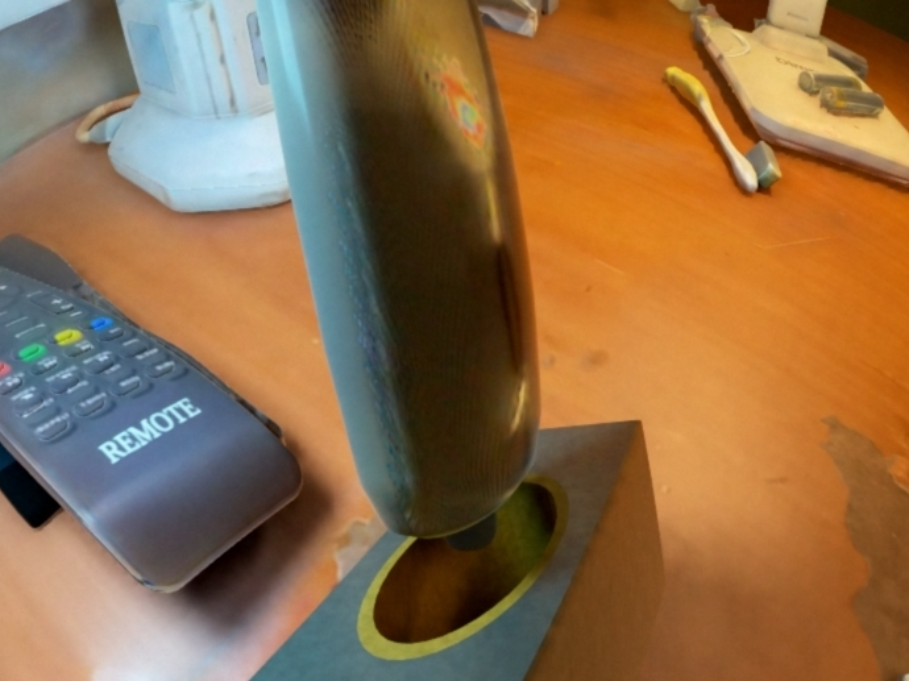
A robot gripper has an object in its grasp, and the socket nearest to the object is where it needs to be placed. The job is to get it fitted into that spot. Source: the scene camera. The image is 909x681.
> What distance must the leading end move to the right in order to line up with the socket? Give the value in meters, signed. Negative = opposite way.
0.000

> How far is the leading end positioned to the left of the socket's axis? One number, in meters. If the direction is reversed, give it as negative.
0.000

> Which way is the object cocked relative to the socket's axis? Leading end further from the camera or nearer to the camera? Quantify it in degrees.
further, 2°

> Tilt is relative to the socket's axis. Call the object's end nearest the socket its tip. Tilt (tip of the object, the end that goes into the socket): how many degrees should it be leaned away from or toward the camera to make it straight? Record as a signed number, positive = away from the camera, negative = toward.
-2°

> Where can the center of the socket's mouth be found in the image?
(470, 551)

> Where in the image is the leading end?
(470, 538)

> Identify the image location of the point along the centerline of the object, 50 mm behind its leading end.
(408, 147)

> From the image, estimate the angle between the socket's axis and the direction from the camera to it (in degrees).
61°

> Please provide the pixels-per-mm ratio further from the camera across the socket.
3.6

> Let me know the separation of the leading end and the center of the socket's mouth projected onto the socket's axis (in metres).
0.002 m

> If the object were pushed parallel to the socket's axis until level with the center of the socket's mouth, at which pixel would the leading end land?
(473, 548)

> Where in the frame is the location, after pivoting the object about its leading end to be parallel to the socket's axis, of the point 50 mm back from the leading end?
(343, 165)

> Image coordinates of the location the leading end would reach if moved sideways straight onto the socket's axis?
(468, 541)
